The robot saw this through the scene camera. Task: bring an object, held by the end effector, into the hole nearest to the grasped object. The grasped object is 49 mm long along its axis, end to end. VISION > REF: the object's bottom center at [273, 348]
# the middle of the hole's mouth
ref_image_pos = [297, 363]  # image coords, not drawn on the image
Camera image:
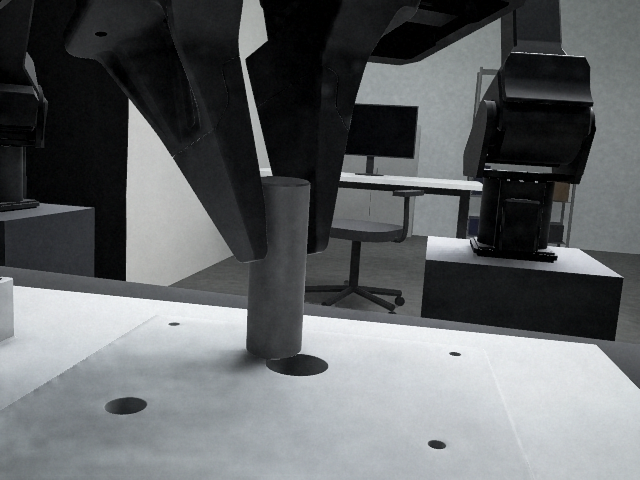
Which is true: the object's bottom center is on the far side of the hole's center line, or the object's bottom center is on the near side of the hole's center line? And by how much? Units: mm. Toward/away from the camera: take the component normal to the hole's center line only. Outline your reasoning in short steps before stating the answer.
Bottom at [273, 348], hole at [297, 363]
Gap along the axis ≈ 1.4 mm
Pushed straight in, it lands at [273, 353]
Its miss has a component of 9.7 px to the far side
Scale that way ≈ 1.22 px/mm
Offset = 9.7 / 1.22 = 8.0 mm
So: far side, 8.0 mm

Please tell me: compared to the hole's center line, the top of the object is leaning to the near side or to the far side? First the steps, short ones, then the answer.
If it were straight, the object would be seen about 71° from end-on
It's seen about 66° from end-on
Its top leans 71 - 66 = 5° to the near side, so its bottom points to the far side
So: near side
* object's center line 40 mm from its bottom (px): [279, 213]
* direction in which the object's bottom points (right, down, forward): [-0.06, 0.97, 0.23]
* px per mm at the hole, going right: 3.6
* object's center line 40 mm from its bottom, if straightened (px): [280, 211]
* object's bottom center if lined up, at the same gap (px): [297, 359]
